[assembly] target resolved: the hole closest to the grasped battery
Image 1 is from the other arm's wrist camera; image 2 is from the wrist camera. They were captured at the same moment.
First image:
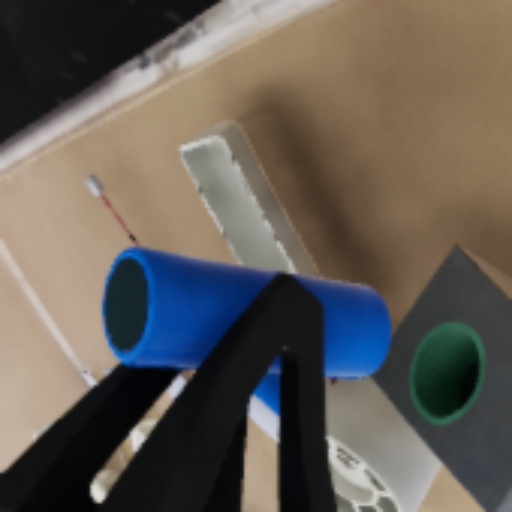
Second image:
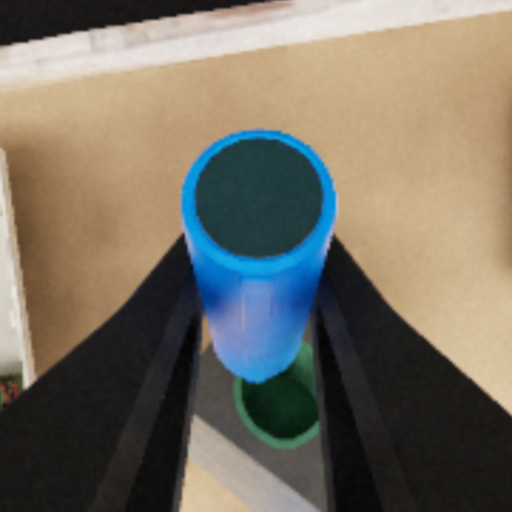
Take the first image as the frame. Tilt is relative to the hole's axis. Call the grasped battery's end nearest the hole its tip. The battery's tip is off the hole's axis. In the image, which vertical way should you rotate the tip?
Down
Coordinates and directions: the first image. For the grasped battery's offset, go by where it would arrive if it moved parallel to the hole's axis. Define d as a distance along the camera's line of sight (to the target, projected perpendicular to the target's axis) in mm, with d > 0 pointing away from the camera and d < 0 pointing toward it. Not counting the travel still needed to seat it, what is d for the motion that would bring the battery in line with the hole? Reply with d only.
-7.9
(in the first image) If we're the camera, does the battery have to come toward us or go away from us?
toward us
